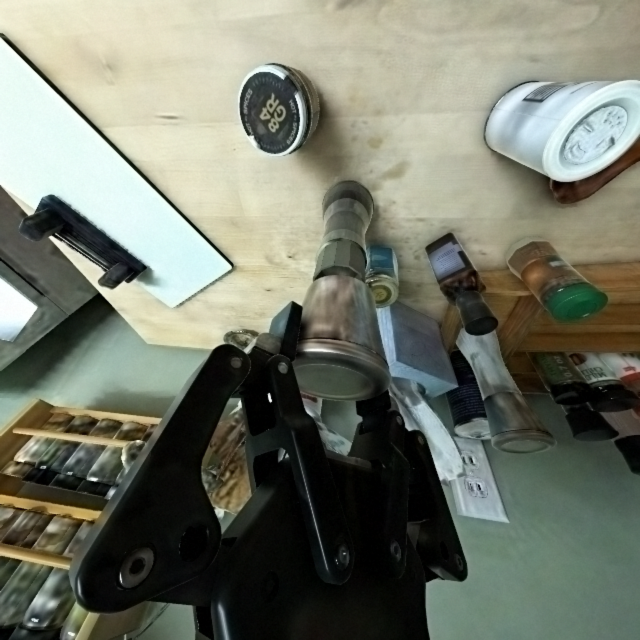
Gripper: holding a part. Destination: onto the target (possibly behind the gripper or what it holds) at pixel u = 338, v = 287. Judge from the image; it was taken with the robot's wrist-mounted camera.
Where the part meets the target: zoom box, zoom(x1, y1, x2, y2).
zoom(240, 200, 470, 430)
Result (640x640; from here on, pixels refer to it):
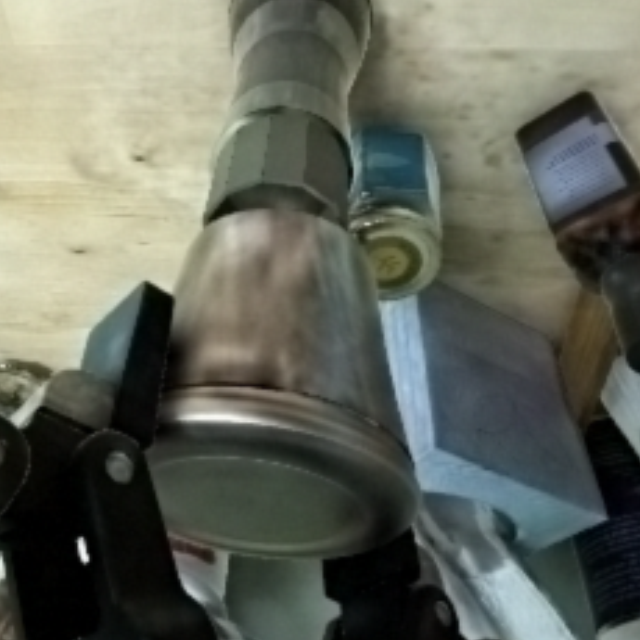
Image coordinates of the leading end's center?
(277, 279)
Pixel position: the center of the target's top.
(273, 242)
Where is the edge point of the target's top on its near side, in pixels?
(280, 177)
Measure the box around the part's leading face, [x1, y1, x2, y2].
[183, 205, 376, 336]
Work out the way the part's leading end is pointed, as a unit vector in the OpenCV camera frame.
[0.14, -0.79, 0.59]
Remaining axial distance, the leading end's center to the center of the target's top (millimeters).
24.3 mm
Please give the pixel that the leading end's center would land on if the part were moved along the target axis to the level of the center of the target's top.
(283, 222)
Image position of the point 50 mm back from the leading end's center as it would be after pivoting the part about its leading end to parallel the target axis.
(261, 442)
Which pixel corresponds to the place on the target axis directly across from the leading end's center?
(267, 299)
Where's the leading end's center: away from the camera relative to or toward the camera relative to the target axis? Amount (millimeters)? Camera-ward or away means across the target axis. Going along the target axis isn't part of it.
Toward, 7.3 mm
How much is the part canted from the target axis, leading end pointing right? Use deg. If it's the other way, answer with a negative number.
0.8
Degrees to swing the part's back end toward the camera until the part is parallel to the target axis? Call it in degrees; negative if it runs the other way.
7.3
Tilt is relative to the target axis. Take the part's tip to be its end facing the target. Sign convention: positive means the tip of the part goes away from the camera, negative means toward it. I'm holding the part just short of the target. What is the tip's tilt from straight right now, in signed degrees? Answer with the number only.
-7.3
